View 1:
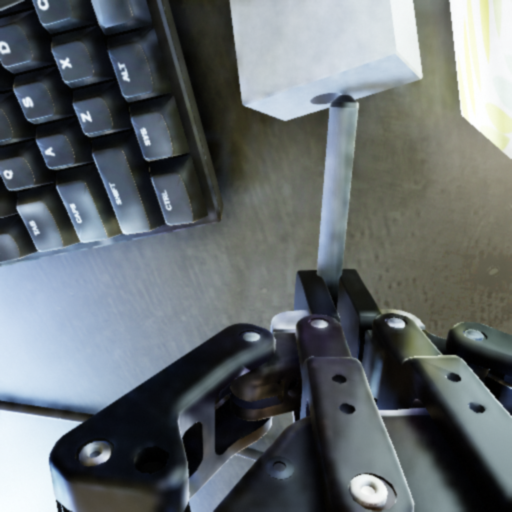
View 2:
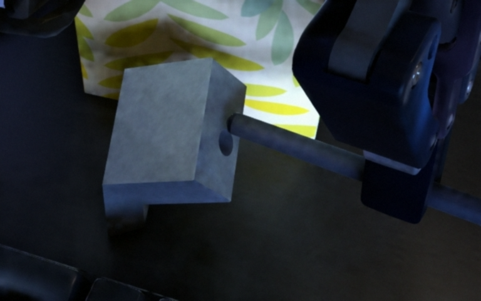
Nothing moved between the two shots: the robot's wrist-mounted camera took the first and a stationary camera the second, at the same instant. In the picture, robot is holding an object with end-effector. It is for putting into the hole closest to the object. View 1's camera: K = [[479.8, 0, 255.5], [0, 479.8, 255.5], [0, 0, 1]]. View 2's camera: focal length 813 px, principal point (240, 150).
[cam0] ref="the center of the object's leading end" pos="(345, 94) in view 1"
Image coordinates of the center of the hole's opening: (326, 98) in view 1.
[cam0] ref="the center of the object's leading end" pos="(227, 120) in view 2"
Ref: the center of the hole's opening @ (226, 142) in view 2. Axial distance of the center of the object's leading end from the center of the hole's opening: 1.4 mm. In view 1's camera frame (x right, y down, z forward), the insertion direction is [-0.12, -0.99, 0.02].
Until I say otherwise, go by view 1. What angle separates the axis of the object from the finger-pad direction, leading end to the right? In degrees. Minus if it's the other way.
0.2
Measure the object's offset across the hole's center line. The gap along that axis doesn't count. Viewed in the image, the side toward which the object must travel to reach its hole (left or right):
Left
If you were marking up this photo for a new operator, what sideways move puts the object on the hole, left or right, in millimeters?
Left, 5.7 mm
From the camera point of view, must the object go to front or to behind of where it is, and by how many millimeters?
To behind, 5.5 mm
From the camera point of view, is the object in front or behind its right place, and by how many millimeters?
In front, 5.5 mm
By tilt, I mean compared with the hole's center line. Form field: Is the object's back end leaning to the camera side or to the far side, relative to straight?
The back end leans 19.3° to the far side.
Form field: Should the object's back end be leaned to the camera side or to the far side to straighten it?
The back end should be leaned 19.3° to the camera side.
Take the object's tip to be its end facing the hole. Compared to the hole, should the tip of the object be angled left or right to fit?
Left.
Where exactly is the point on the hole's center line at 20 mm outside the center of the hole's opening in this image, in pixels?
(334, 162)
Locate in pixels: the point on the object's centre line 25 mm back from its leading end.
(337, 177)
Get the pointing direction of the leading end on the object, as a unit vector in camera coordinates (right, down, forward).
[0.03, -0.94, -0.34]
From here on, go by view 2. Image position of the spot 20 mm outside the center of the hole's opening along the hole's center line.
(273, 139)
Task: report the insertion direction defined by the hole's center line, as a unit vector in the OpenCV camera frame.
[-0.86, 0.06, 0.51]
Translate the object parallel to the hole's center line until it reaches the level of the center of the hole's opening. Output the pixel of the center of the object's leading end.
(224, 121)
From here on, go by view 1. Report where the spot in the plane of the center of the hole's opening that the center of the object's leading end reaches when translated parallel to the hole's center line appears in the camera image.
(344, 89)
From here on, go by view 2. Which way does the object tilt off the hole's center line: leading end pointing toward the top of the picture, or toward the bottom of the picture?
Up
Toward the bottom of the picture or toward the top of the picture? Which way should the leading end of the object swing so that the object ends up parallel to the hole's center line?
Down
